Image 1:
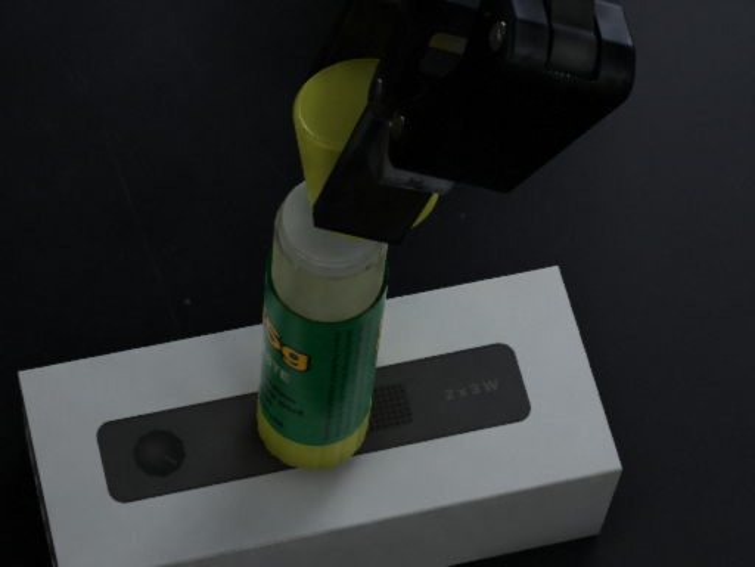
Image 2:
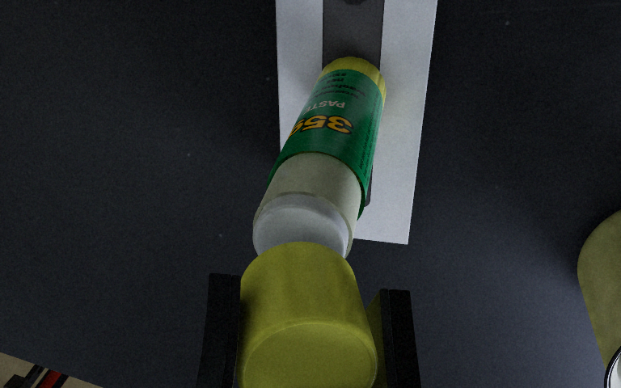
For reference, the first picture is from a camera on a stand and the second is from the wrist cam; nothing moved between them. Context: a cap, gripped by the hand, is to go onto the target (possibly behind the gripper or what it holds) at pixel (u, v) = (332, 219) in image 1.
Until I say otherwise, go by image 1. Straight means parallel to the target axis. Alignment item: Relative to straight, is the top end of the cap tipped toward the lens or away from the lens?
The top end is tipped 13° away from the lens.

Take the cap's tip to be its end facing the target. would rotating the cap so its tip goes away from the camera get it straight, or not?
yes

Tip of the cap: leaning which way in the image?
Right

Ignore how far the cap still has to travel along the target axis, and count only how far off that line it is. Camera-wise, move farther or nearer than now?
Nearer

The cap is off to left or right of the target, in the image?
Right

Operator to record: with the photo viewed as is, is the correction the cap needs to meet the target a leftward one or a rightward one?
Leftward

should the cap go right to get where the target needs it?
no
